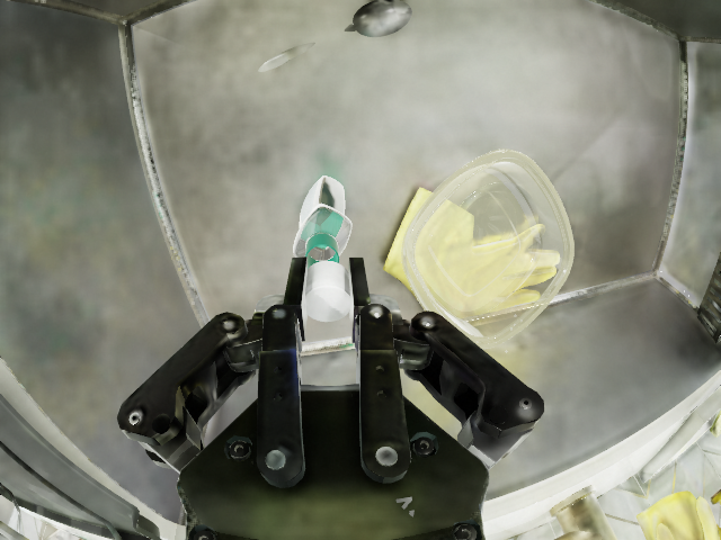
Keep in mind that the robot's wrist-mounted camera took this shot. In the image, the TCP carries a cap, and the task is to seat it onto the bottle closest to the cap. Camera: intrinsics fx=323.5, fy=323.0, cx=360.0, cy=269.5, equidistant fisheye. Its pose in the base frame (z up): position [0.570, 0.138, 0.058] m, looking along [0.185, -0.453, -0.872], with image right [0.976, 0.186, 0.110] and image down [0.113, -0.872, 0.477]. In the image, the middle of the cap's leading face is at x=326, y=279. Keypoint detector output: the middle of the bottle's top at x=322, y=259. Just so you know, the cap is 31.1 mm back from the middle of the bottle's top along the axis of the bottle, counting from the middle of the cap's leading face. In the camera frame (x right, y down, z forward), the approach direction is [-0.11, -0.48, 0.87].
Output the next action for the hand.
Swing the cap's tail end 8 degrees towards the camera, pivoting on its leading end. Shift the cap 0.2 cm left and 0.5 cm away from the camera. Then slide it straight on.
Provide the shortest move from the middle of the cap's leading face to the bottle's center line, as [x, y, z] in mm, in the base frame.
[-1.4, -5.1, 0.0]
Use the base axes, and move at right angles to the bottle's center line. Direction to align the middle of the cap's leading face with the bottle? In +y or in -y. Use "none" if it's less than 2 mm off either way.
-y
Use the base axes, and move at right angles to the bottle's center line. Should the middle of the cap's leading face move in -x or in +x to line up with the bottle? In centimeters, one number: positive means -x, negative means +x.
0.1
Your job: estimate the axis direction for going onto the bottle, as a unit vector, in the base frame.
[0.00, 0.00, -1.00]
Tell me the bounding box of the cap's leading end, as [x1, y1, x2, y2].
[303, 260, 349, 296]
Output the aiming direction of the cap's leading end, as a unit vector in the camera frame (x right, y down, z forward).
[-0.10, -0.60, 0.79]
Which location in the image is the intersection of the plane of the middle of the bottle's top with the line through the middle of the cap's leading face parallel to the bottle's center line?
x=325, y=252
